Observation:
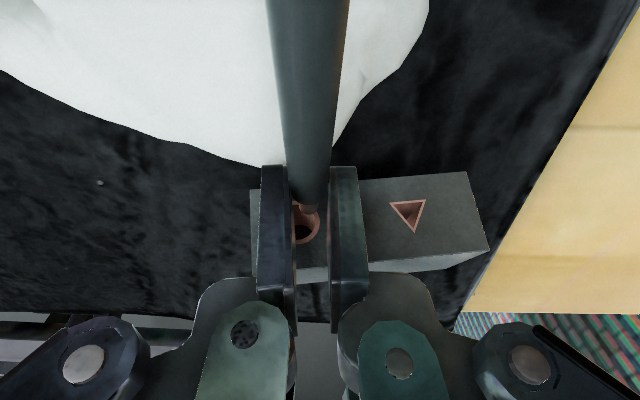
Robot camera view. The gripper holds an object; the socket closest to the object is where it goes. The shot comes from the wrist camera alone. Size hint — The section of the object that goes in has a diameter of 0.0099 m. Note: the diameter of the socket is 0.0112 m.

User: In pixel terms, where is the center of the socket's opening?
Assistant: (296, 221)
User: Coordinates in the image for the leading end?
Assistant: (308, 205)
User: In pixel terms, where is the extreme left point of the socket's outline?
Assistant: (278, 223)
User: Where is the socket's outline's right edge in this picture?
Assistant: (315, 220)
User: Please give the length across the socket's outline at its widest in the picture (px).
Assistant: 37
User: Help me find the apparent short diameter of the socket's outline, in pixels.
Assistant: 35
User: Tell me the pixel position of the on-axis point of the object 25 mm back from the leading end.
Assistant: (308, 166)
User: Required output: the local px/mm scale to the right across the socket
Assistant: 3.3
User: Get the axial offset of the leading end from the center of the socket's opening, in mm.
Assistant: 1
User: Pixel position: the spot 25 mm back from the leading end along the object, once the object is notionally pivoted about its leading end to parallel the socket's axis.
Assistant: (308, 168)
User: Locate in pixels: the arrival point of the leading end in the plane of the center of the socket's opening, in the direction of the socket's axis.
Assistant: (308, 206)
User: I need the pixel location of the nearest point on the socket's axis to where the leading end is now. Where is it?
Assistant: (296, 221)
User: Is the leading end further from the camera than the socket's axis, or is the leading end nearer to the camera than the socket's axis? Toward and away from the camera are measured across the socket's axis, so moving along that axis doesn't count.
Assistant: Further
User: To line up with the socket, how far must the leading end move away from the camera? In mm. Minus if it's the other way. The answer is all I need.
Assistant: -5
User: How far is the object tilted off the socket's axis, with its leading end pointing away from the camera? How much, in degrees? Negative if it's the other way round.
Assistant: -1
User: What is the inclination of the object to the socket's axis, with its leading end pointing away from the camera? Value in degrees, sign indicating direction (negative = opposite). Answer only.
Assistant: -1
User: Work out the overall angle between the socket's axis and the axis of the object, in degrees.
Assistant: 1
